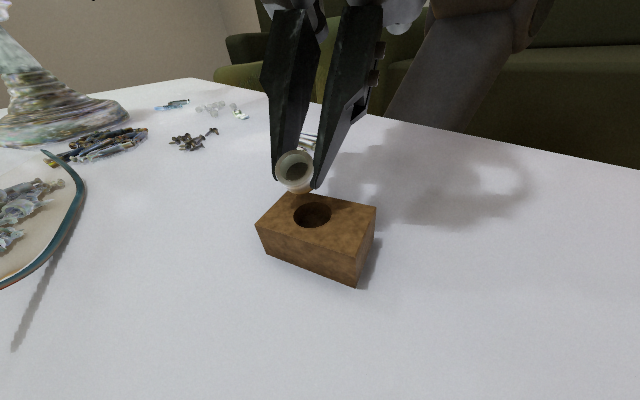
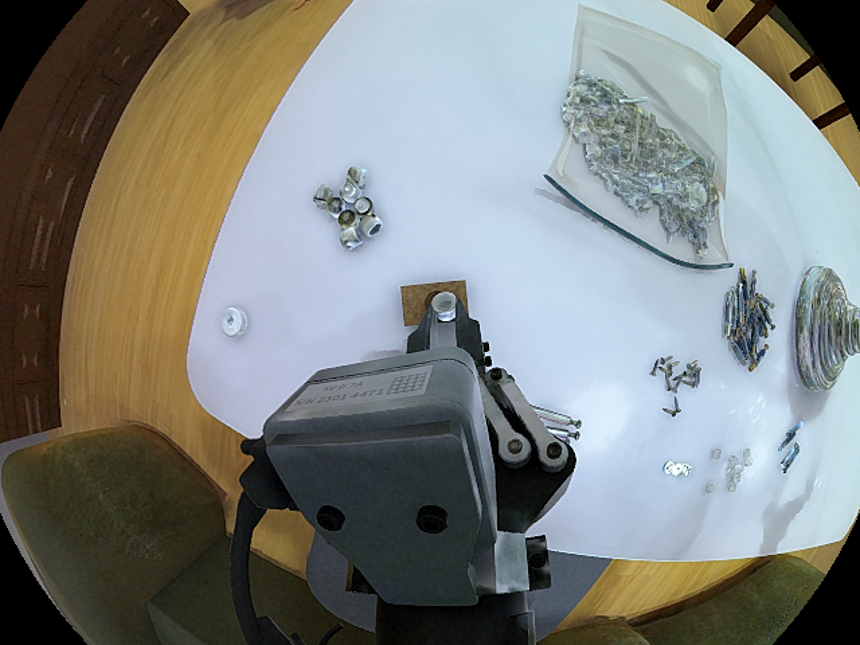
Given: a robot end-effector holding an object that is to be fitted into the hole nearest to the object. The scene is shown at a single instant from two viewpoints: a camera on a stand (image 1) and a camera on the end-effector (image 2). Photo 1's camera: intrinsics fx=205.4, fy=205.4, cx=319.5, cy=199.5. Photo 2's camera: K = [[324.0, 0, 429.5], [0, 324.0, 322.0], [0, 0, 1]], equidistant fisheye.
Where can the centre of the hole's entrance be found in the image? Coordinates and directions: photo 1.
(312, 214)
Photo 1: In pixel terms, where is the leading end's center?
(302, 179)
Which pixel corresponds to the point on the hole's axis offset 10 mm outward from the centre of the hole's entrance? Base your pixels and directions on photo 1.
(309, 194)
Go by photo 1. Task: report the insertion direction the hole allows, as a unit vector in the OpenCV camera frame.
[0.10, 0.78, 0.61]
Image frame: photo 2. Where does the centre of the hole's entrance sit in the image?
(436, 302)
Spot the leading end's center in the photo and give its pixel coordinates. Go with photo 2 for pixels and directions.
(447, 312)
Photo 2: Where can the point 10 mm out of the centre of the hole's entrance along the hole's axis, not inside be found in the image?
(435, 302)
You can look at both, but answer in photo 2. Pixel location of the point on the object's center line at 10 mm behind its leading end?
(444, 303)
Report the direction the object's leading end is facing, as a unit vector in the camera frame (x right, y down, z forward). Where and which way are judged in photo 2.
[0.25, 0.52, 0.82]
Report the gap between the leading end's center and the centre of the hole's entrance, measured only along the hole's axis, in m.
0.0111
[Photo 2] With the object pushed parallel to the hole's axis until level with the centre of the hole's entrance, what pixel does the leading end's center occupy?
(448, 312)
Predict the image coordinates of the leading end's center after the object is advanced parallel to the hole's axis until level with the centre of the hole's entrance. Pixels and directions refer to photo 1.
(306, 200)
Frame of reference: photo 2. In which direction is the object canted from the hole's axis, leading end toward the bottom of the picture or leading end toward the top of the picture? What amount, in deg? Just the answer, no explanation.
32 degrees down
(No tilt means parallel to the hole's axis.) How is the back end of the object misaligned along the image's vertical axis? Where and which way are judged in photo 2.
Tilted up
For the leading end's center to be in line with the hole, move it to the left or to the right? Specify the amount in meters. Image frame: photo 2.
0.0074 m left
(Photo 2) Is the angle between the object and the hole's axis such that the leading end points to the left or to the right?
right
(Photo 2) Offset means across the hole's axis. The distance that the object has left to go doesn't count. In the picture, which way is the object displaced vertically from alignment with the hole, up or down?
Down
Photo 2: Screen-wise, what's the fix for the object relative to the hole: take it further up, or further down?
Take it further up on the screen.
